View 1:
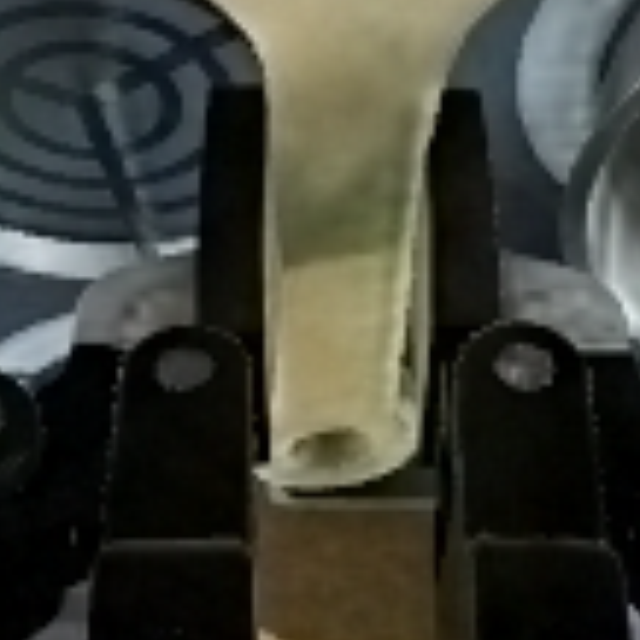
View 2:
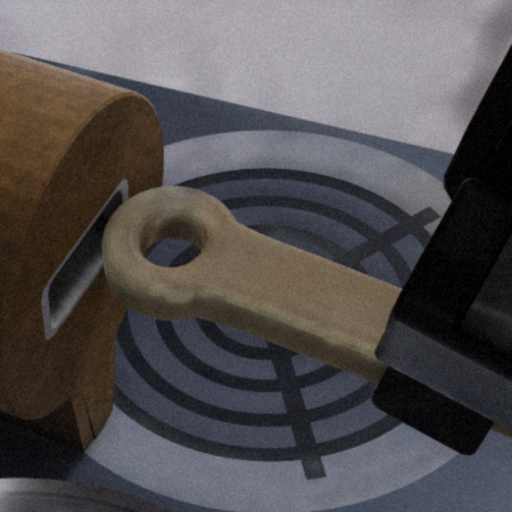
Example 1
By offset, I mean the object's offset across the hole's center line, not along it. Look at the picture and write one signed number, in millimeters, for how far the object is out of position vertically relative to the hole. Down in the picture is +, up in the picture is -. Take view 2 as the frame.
-7 mm
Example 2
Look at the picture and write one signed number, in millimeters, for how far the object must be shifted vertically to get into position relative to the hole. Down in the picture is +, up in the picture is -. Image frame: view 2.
+7 mm
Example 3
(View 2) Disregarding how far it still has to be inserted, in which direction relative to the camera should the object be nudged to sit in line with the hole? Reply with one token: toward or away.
toward
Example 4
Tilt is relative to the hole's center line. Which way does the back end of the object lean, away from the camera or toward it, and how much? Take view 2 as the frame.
Away from the camera, 3 degrees.
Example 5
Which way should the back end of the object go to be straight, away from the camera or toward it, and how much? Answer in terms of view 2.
Toward the camera, 3 degrees.
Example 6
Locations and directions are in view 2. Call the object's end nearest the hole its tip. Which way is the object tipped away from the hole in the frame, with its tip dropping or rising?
rising
